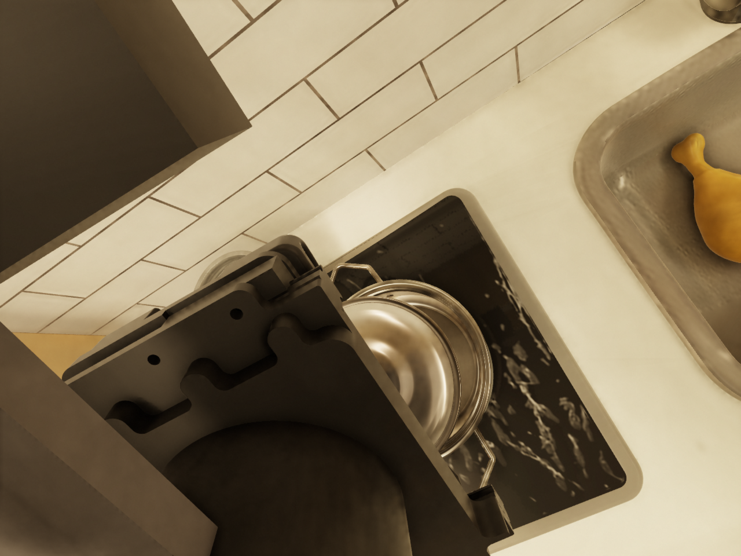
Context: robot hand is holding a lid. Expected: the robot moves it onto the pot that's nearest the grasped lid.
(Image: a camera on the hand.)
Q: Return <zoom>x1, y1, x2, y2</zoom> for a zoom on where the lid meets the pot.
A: <zoom>150, 126, 580, 556</zoom>
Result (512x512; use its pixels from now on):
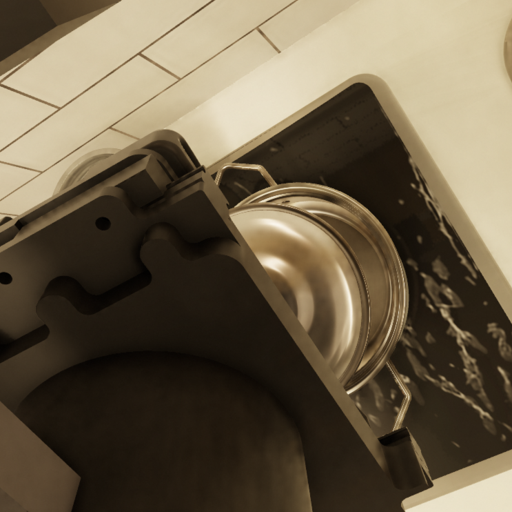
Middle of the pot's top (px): (293, 290)
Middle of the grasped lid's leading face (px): (263, 307)
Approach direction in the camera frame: [0.36, 0.15, 0.92]
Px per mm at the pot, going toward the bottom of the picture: 2.2
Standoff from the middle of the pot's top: 17.7 mm
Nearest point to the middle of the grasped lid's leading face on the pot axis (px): (280, 292)
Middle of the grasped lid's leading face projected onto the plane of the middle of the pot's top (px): (277, 305)
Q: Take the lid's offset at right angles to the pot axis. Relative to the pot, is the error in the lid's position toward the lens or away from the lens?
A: Away from the lens
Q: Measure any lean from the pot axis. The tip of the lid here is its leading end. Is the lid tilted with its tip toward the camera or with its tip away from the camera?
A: It's tilted 7° with its tip away from the camera.
